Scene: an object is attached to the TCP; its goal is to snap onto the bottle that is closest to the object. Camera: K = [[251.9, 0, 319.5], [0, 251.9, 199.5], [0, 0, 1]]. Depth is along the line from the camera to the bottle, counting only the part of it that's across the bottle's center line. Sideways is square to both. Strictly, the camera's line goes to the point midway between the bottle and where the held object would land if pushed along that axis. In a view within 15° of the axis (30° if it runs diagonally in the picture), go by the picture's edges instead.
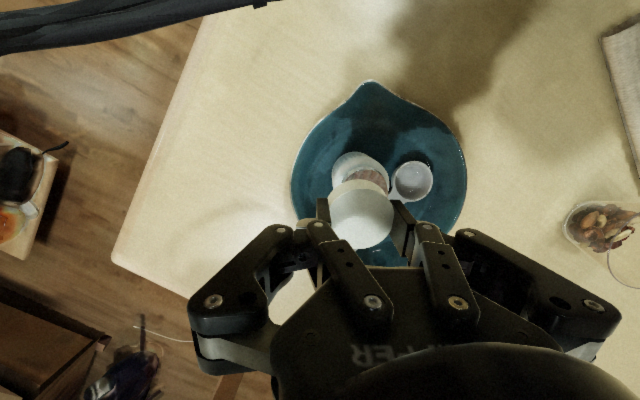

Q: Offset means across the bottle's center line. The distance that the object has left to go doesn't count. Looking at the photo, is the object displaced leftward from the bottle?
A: Yes
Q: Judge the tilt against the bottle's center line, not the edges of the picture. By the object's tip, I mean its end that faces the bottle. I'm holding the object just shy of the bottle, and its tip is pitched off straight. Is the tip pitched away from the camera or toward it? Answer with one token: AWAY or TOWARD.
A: TOWARD
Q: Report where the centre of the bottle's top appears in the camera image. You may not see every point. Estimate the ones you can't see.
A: (365, 192)
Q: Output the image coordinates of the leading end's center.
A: (356, 209)
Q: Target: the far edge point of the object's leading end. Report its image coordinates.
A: (368, 233)
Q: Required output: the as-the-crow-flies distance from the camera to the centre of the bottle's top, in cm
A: 20.5 cm
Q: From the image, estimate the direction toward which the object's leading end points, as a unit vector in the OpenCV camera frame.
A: [-0.02, -0.41, 0.91]
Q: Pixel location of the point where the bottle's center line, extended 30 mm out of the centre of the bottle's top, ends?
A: (372, 202)
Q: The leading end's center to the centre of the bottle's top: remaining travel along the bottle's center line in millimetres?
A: Unclear at this size: about 23 to 44 mm. A closer look would help.
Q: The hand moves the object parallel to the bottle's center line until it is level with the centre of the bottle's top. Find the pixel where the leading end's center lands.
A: (352, 198)
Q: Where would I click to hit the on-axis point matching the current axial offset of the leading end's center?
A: (372, 202)
